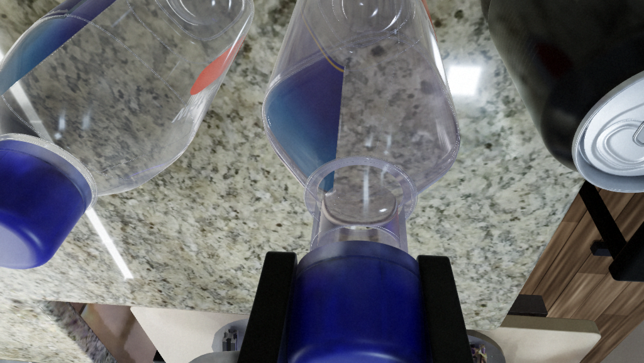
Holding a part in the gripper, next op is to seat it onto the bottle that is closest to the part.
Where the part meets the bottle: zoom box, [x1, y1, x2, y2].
[210, 93, 480, 363]
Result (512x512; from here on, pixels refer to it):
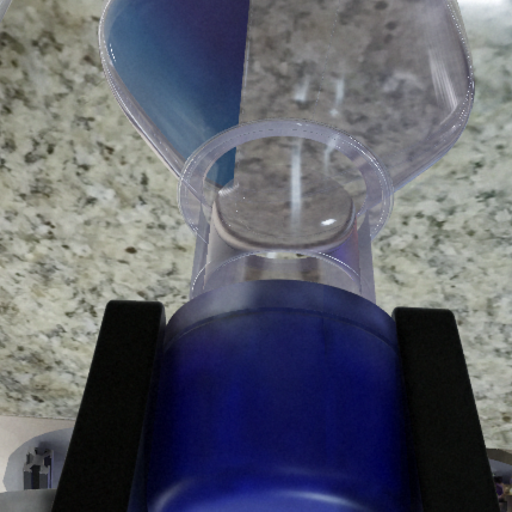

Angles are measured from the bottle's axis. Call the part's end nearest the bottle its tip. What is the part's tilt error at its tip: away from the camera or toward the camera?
The tip is off by 4° toward the camera.

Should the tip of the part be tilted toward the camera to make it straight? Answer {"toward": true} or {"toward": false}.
{"toward": false}
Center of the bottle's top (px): [281, 304]
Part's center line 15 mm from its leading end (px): [280, 461]
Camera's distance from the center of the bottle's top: 10.7 cm
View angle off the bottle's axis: 53°

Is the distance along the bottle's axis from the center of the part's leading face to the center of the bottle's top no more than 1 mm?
No
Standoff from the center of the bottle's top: 6.9 mm
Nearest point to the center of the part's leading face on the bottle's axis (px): [280, 347]
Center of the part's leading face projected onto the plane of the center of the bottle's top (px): [283, 302]
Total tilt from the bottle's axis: 4°
